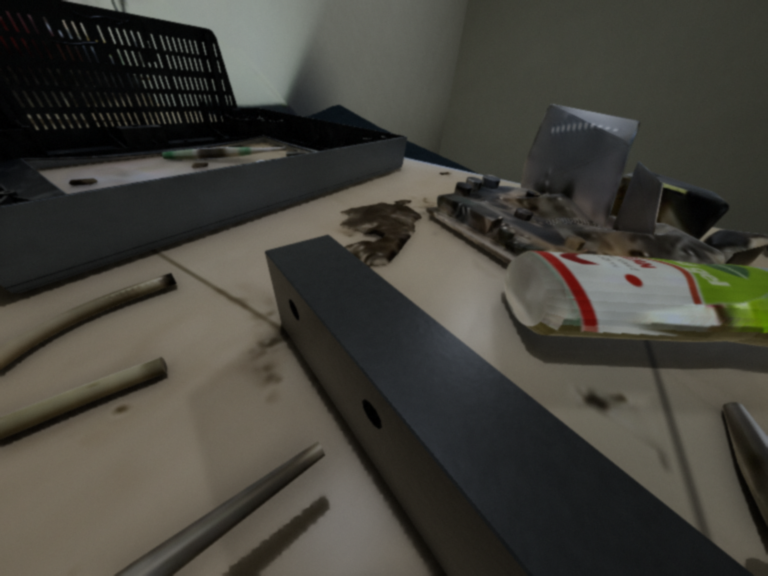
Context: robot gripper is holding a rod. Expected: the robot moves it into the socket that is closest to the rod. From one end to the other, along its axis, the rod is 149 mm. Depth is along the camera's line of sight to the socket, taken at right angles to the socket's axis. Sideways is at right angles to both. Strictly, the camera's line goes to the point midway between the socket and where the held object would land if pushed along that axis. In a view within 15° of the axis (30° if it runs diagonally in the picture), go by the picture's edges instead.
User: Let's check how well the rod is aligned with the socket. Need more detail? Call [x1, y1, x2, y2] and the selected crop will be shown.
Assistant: [190, 320, 440, 570]
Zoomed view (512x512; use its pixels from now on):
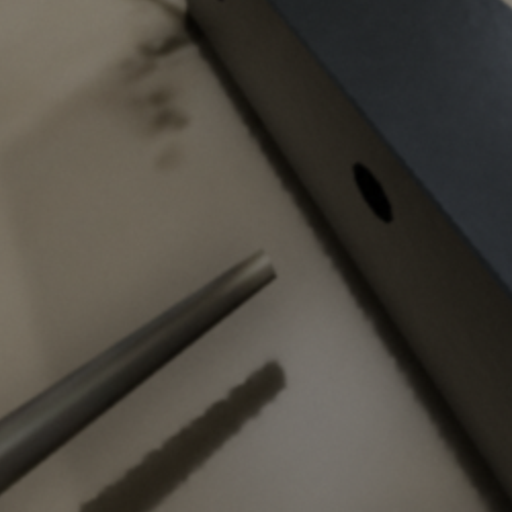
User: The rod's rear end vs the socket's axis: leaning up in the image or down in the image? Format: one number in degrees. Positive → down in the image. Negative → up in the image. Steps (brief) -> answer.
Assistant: Leading end at [268, 262]
20 mm back along its center line: [96, 386]
If it were straight, that would be at [97, 388]
The difference has a component of 2.3 px up in the image
At about 10.49 px/mm, that's 2.3 / 10.49 = 0.2 mm
Its rear end leans asin(0.2 / 20) = 1° that way, so its leading end points down in the image
So: -1
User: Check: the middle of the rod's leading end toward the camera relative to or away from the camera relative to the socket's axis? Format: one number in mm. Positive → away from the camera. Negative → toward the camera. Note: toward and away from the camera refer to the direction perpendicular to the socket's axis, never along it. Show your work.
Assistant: Leading end at [268, 262], socket at [372, 192]
Gap along the axis ≈ 15.1 mm
Pushed straight in, it lands at [365, 191]
Its miss has a component of 4.8 px away from the camera
Scale that way ≈ 2.21 px/mm
Offset = 4.8 / 2.21 = 2.2 mm
So: 2.2
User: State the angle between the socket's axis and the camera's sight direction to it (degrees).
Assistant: 73
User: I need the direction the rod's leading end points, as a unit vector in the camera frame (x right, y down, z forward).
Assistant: [0.78, -0.32, 0.53]
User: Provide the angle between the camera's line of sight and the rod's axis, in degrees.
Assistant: 83
